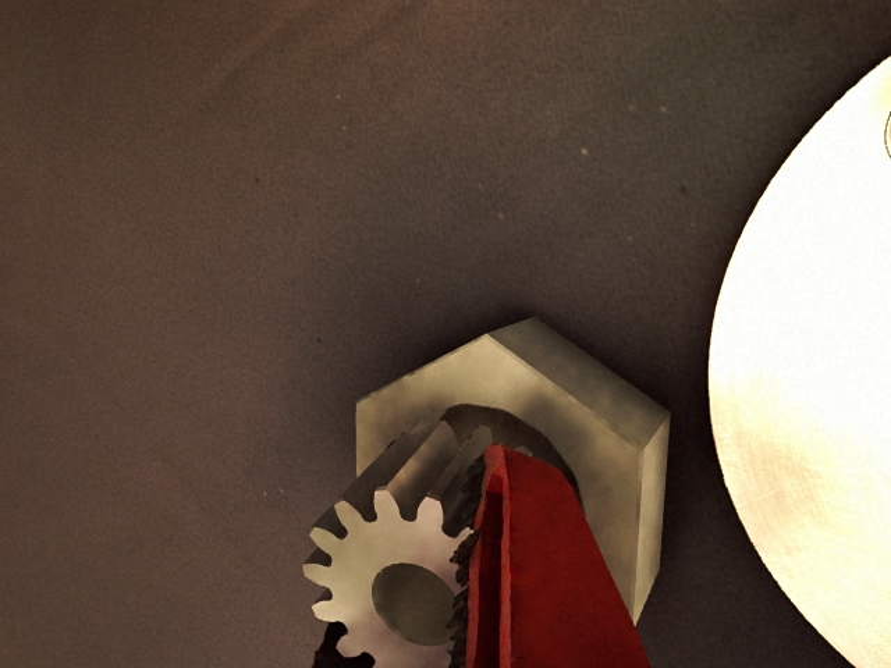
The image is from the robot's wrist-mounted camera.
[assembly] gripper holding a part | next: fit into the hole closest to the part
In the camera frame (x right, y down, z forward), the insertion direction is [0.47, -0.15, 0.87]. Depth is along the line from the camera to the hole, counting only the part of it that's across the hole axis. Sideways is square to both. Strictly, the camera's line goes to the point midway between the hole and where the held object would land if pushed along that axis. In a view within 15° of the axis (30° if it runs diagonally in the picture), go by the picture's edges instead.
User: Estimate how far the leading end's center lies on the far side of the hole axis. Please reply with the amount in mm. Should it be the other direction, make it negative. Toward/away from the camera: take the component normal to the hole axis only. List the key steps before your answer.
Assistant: Leading end at (467, 519), hole at (481, 508)
Gap along the axis ≈ 5.8 mm
Pushed straight in, it lands at (479, 508)
Its miss has a component of 0.6 px further from the camera
Scale that way ≈ 4.13 px/mm
Offset = 0.6 / 4.13 = 0.1 mm
Answer: 0.1

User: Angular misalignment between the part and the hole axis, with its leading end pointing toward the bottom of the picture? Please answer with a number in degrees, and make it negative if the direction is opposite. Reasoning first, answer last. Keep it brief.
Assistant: Leading end at (467, 519)
20 mm back along its center line: (428, 584)
If it were straight, that would be at (414, 565)
The difference has a component of 23.1 px toward the bottom of the picture
At about 6.11 px/mm, that's 23.1 / 6.11 = 3.8 mm
Its back end leans asin(3.8 / 20) = 11° that way, so its leading end points toward the top of the picture
Answer: -11
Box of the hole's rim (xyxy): [390, 403, 585, 610]
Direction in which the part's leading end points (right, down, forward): [0.36, -0.30, 0.88]
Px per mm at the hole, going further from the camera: 4.1
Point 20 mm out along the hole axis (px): (433, 551)
